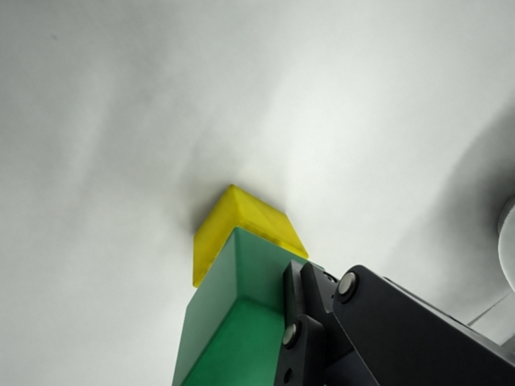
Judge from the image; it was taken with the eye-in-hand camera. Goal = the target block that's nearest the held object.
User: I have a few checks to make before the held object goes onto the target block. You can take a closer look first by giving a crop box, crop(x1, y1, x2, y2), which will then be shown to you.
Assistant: crop(110, 116, 380, 386)
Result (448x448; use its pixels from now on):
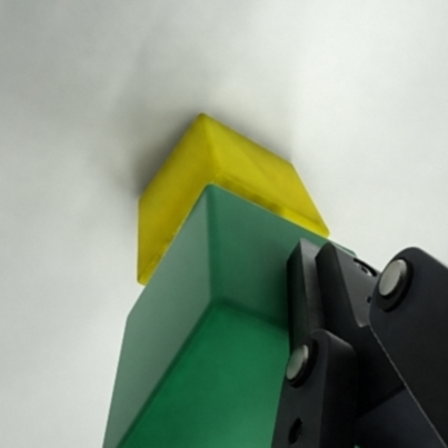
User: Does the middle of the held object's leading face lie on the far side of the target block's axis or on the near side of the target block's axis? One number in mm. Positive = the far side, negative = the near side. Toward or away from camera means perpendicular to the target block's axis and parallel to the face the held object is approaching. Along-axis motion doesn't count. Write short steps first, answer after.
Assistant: Leading end at [241, 283], target block at [236, 259]
Gap along the axis ≈ 21.3 mm
Pushed straight on, it lands at [229, 238]
Its miss has a component of 22.1 px to the near side
Scale that way ≈ 2.33 px/mm
Offset = 22.1 / 2.33 = 9.5 mm
=> -9.5
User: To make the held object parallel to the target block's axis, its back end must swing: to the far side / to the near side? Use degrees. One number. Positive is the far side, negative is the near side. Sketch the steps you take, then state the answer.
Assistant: Leading end at [241, 283]
30 mm back along its center line: [252, 363]
If it were straight, that would be at [263, 373]
The difference has a component of 11.3 px to the near side
At about 2.82 px/mm, that's 11.3 / 2.82 = 4.0 mm
Its back end leans asin(4.0 / 30) = 8° that way, so its leading end points to the far side
=> 8
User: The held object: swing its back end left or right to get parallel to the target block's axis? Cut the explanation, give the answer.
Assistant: Right
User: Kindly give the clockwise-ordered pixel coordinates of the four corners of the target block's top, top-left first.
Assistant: [217, 174], [333, 234], [251, 329], [134, 284]
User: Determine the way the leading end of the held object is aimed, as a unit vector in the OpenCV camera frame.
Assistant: [-0.10, -0.32, 0.94]
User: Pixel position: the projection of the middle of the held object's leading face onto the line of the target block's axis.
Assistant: [247, 306]
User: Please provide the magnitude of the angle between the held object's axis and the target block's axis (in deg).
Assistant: 8
